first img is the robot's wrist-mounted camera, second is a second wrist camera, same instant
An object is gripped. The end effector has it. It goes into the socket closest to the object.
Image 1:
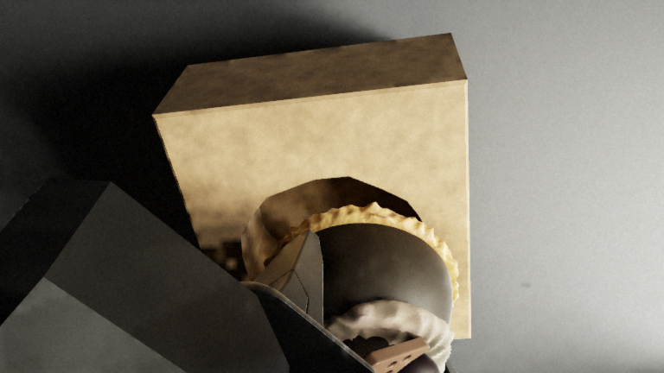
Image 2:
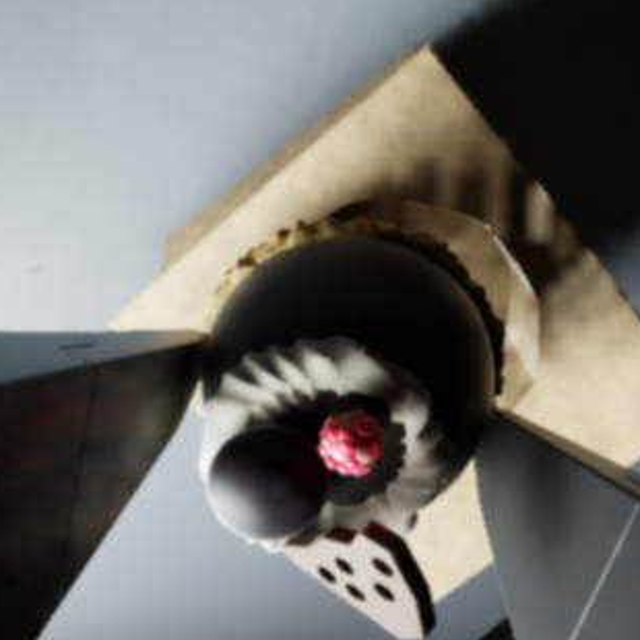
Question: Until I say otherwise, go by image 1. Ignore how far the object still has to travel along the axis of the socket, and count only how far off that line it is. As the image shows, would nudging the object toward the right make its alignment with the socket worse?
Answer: Yes
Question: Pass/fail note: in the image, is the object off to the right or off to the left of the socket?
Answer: Off to the right
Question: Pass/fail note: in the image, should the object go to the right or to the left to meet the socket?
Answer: To the left
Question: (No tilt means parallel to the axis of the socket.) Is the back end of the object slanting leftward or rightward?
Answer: It slants rightward.
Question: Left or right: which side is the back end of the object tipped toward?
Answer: Right
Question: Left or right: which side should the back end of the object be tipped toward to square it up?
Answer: Left
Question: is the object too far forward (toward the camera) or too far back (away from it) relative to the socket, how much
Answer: too far back, 3.7 mm
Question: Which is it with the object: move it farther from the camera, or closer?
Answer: Move it closer to the camera, 3.7 mm.
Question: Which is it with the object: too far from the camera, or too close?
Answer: Too far from the camera, 3.7 mm.
